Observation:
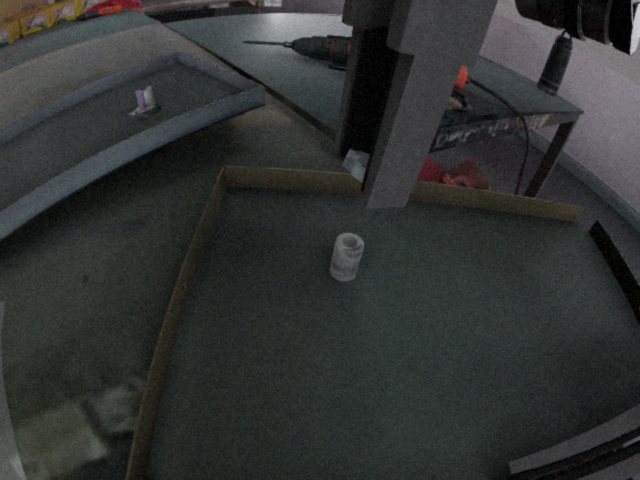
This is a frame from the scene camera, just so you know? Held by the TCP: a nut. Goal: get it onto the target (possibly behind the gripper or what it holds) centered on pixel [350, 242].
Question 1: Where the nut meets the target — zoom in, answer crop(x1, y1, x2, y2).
crop(300, 130, 440, 270)
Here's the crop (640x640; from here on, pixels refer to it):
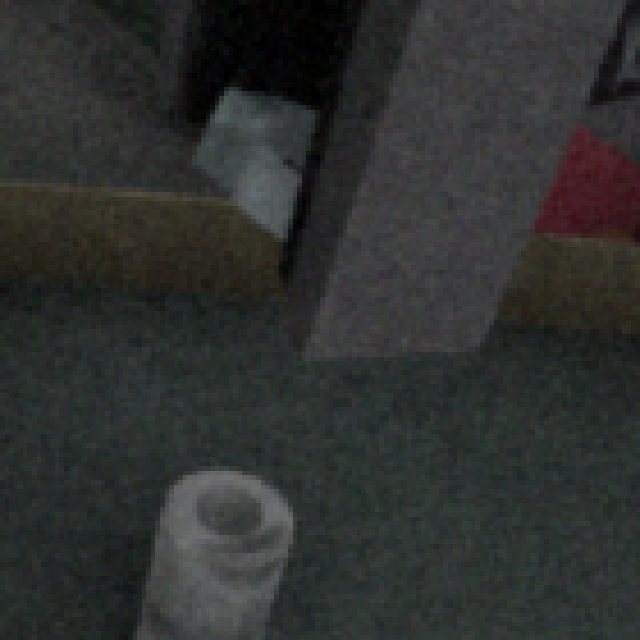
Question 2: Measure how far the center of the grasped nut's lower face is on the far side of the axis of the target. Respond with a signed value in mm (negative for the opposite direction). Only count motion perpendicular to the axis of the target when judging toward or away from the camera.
4.9
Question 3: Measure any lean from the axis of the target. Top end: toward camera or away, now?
away
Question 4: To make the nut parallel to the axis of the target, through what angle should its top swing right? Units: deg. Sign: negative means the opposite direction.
-17
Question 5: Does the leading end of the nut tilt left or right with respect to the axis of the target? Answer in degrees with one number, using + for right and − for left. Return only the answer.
-17
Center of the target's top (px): (229, 512)
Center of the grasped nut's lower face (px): (304, 198)
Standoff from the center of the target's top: 28.0 mm
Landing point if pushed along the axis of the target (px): (240, 472)
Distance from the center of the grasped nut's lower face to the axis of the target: 4.9 mm
